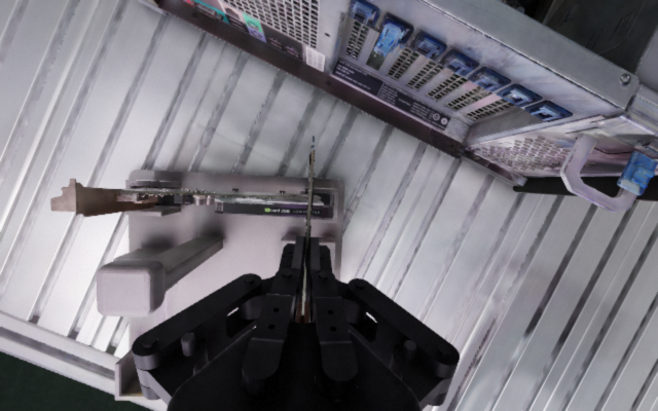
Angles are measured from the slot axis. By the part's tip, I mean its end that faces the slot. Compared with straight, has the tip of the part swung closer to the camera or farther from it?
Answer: farther
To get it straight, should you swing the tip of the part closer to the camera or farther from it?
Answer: closer
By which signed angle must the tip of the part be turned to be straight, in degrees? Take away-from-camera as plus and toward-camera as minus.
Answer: -18°
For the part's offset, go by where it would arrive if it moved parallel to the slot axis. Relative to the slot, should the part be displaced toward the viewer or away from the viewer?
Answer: Away from the viewer
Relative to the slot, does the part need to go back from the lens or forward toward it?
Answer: Back from the lens, 6 mm.
